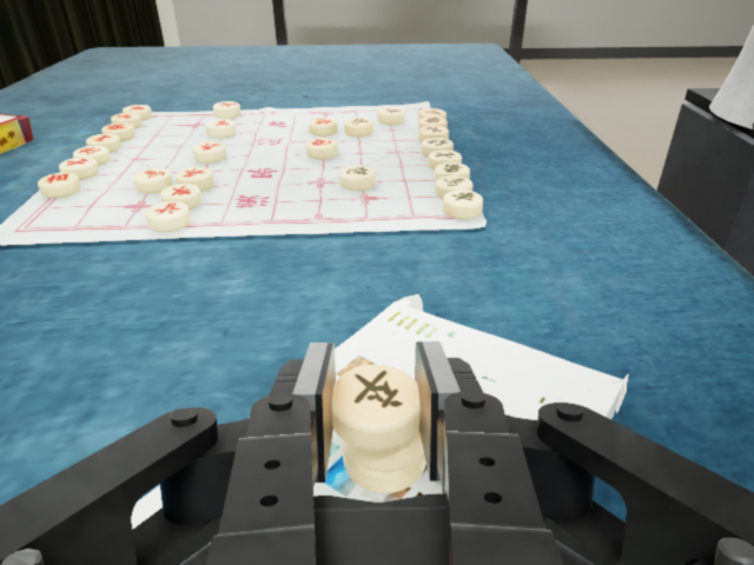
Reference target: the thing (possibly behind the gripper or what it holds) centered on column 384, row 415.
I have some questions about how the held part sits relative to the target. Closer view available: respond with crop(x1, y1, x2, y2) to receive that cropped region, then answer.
crop(290, 340, 470, 520)
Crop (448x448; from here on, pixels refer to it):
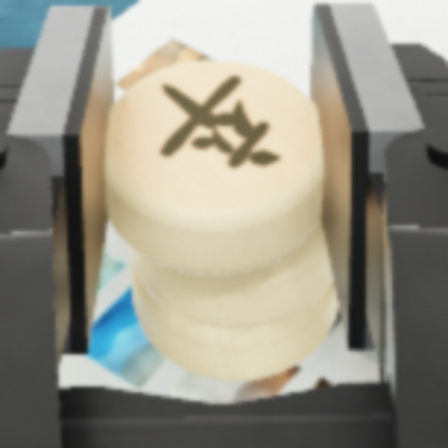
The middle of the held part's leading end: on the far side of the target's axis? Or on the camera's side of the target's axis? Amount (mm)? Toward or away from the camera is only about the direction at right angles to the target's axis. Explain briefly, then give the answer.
Bottom at (214, 193), target at (236, 188)
Gap along the axis ≈ 2.2 mm
Pushed straight on, it lands at (214, 207)
Its miss has a component of 19.0 px towards the camera
Scale that way ≈ 6.56 px/mm
Offset = 19.0 / 6.56 = 2.9 mm
So: 2.9 mm to the camera's side
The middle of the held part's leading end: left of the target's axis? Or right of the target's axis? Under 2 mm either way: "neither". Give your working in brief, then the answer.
Bottom at (214, 193), target at (236, 188)
Gap along the axis ≈ 2.2 mm
Pushed straight on, it lands at (214, 207)
Its miss has a component of 22.2 px left
Scale that way ≈ 8.69 px/mm
Offset = 22.2 / 8.69 = 2.6 mm
So: Left
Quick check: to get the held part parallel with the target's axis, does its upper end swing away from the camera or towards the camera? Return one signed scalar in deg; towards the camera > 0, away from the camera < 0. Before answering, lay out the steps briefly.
If it were straight, the held part would be seen about 43° from end-on
It's seen about 44° from end-on
Its upper end leans 44 - 43 = 1° away from the camera, so its bottom points towards the camera
So: 1
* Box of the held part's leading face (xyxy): [102, 116, 325, 281]
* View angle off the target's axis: 43°
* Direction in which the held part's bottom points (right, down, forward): [0.00, 0.85, 0.53]
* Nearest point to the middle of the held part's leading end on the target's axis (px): (236, 174)
